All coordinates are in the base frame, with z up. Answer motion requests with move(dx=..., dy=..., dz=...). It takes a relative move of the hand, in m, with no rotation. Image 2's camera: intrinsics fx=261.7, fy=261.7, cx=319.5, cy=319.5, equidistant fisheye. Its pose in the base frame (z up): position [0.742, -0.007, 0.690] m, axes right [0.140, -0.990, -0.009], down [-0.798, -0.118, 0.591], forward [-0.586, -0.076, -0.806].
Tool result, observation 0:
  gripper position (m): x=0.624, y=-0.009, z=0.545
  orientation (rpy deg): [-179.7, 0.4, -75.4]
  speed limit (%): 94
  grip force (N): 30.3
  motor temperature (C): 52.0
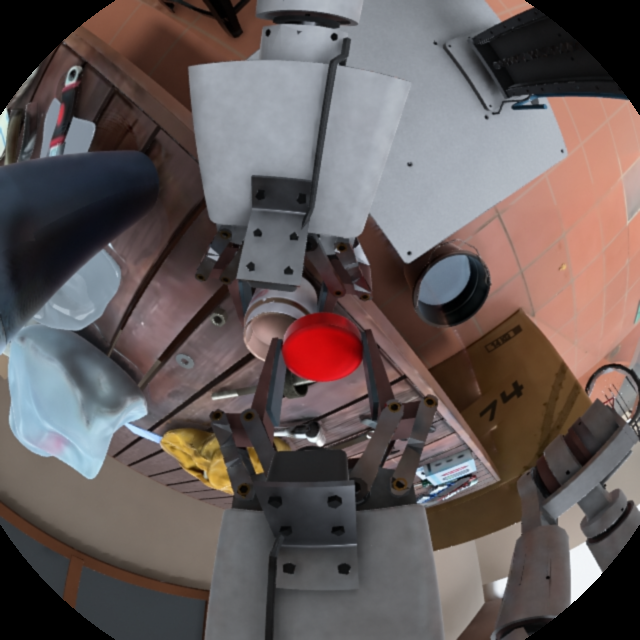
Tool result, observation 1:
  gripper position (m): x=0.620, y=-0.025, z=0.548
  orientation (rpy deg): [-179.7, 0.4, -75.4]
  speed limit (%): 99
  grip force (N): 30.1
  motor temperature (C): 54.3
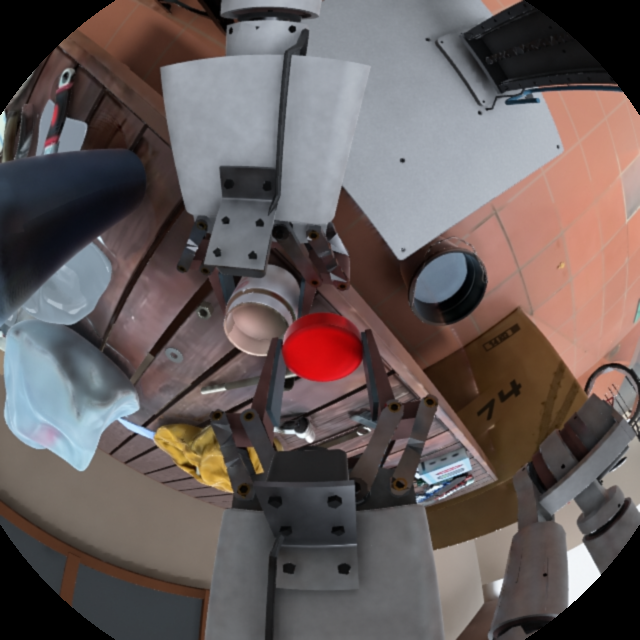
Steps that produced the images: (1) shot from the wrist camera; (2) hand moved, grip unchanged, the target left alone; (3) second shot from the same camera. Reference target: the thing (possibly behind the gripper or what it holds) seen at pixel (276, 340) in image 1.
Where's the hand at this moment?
x=0.620, y=-0.025, z=0.548
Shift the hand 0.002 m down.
move(dx=0.000, dy=0.000, dz=-0.002)
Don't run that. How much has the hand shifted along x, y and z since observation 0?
x=-0.004, y=-0.016, z=0.003
